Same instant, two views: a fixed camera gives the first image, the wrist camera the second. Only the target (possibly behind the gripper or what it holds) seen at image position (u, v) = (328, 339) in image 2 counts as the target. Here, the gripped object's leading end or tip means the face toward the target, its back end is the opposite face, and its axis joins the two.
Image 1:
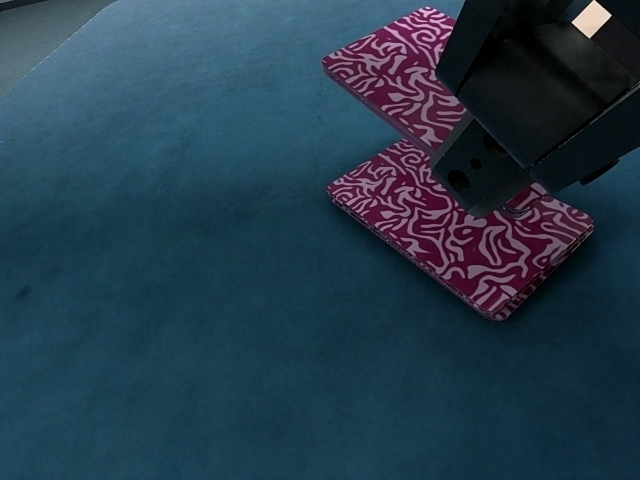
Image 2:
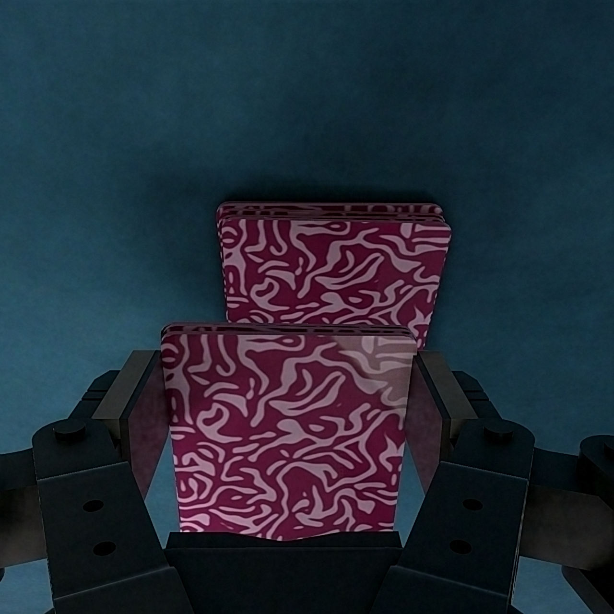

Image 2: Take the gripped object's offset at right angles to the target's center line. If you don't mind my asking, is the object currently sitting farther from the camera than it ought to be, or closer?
farther
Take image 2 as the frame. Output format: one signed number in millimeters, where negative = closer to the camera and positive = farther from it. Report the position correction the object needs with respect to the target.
-6
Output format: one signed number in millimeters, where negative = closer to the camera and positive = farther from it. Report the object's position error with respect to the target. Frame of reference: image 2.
6
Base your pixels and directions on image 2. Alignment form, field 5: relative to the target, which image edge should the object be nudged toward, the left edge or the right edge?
Right edge
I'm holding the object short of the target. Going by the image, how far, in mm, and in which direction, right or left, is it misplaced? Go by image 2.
12 mm, left
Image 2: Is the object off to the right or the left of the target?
It's off to the left.
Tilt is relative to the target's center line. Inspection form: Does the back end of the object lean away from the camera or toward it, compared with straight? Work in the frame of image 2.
The back end leans 13° toward the camera.
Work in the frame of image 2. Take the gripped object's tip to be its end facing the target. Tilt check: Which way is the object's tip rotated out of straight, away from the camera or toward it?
The tip is rotated 13° away from the camera.
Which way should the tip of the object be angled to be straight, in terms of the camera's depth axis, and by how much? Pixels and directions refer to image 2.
Toward the camera, 13°
